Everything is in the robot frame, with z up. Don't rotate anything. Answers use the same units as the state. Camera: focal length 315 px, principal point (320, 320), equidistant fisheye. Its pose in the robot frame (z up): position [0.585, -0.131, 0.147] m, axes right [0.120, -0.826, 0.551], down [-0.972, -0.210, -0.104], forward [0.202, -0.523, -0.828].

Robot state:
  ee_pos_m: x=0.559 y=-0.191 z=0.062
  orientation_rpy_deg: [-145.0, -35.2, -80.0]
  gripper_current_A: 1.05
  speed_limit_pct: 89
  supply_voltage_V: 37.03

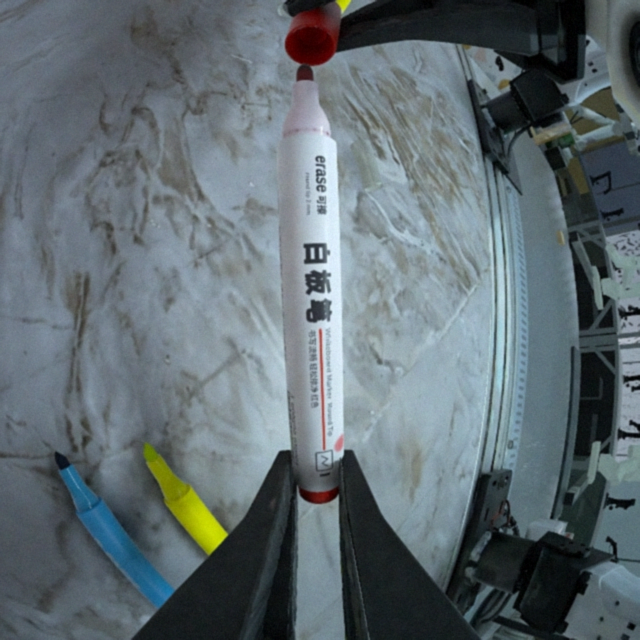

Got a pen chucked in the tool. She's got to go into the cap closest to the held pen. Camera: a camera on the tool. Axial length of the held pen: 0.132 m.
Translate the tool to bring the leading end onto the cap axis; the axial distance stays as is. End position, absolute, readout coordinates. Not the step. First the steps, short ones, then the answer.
Now at x=0.559 y=-0.191 z=0.062
Move by x=0.000 y=0.001 z=0.003
x: 0.559 + 0.000 = 0.559
y: -0.191 + 0.001 = -0.190
z: 0.062 + 0.003 = 0.065
Answer: x=0.559 y=-0.190 z=0.065
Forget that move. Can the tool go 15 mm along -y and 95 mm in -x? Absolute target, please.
x=0.464 y=-0.206 z=0.062
